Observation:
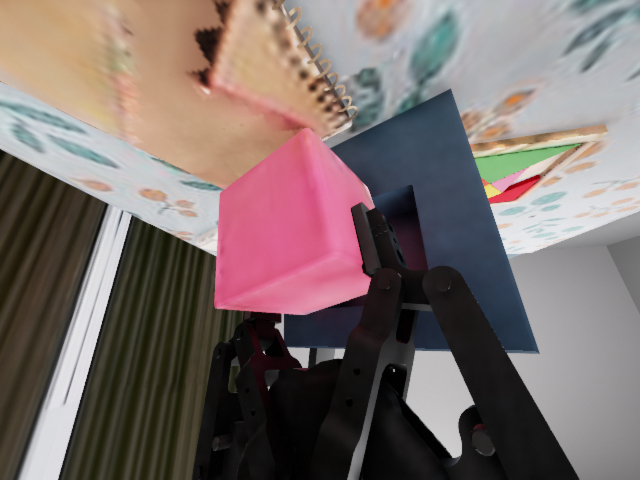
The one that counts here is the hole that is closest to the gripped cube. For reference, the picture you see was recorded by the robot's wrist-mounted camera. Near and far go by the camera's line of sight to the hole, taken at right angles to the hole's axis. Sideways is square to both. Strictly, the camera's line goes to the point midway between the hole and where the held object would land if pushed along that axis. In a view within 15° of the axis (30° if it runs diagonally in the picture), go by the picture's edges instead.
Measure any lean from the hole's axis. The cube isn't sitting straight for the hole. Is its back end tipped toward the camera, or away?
Away

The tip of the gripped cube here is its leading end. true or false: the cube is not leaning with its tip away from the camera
true

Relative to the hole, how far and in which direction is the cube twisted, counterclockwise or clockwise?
It's twisted 12° counterclockwise.

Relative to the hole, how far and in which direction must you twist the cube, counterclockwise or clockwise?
Twist it 12° clockwise.

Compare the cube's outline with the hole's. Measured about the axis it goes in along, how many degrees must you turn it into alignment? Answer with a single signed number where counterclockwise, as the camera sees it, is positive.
-12 degrees

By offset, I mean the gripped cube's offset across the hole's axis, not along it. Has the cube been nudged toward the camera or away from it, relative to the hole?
Away from it

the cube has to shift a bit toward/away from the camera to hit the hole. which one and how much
toward, 17.2 mm

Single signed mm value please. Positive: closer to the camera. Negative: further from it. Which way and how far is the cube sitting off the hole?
-17.2

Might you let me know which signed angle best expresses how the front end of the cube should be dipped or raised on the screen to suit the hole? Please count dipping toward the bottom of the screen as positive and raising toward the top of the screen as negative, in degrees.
-2°

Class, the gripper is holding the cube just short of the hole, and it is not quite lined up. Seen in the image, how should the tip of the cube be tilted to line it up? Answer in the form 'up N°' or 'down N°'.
up 2°

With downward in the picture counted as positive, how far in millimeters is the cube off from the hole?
+9.9 mm

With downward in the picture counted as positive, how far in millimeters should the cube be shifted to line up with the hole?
-9.9 mm

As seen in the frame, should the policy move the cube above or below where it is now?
Above
